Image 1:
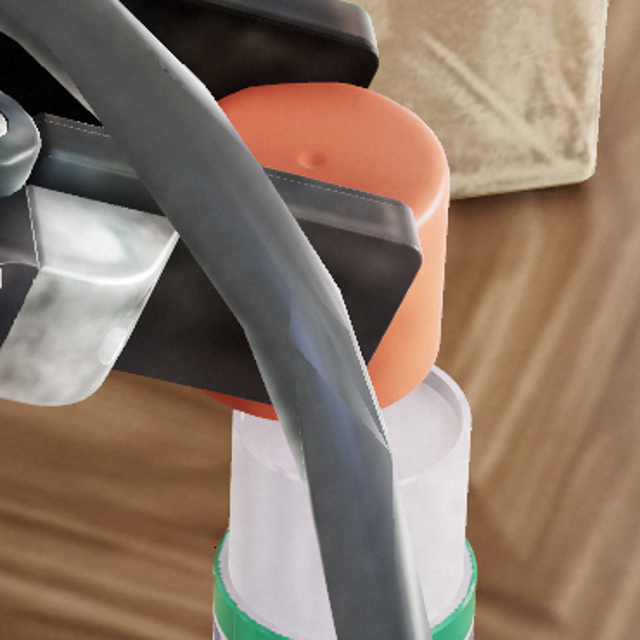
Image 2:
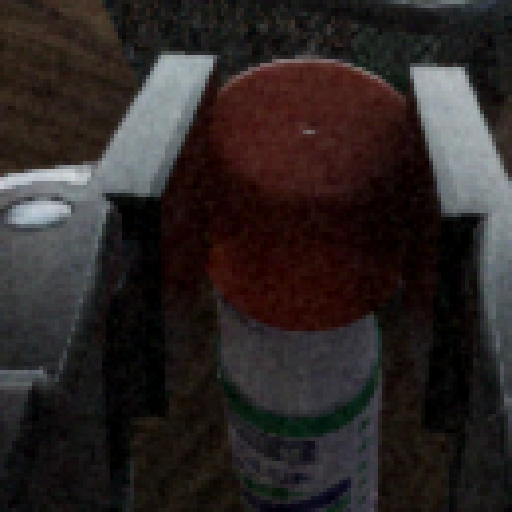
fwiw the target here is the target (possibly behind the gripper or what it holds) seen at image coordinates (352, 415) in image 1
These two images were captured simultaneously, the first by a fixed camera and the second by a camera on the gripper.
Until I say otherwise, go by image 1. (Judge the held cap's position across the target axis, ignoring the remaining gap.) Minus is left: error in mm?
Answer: -5 mm
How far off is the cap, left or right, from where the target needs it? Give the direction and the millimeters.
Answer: 5 mm left
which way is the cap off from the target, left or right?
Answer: left
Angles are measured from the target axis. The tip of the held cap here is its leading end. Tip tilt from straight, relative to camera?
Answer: 3° away from the camera.
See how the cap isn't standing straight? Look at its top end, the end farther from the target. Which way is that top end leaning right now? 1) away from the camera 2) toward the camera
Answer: 2
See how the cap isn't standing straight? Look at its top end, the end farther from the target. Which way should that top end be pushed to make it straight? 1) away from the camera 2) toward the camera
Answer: 1
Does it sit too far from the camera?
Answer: No.
